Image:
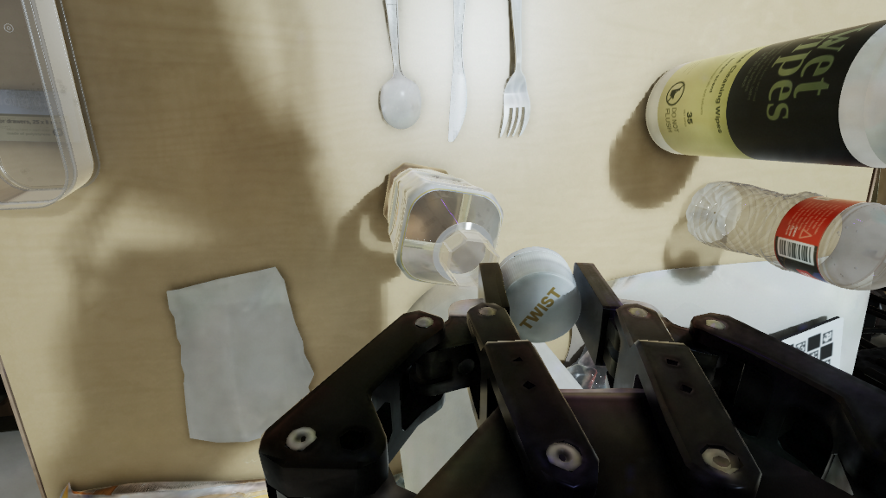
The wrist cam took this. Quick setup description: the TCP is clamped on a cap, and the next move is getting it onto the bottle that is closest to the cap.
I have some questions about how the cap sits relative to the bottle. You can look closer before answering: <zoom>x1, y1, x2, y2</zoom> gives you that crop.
<zoom>410, 180, 590, 360</zoom>
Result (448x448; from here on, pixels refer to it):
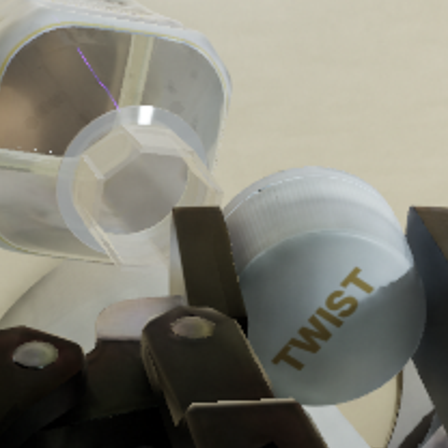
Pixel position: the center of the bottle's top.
[157, 211]
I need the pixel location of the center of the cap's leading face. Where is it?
[300, 256]
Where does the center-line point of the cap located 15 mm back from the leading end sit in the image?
[317, 300]
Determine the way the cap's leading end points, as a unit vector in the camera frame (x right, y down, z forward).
[0.02, -0.36, 0.93]
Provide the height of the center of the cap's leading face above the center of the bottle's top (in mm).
34
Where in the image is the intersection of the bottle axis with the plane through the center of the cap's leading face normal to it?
[207, 273]
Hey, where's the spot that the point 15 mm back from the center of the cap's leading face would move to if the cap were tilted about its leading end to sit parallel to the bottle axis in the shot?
[337, 289]
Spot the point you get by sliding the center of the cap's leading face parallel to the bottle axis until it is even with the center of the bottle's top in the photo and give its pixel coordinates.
[236, 198]
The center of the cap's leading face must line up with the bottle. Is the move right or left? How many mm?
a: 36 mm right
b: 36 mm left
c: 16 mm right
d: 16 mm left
d
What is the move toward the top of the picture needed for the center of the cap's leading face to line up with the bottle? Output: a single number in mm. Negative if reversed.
-2
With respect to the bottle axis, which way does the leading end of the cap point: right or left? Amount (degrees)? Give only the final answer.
11.2 degrees right
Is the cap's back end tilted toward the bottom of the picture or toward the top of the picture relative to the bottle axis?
Down
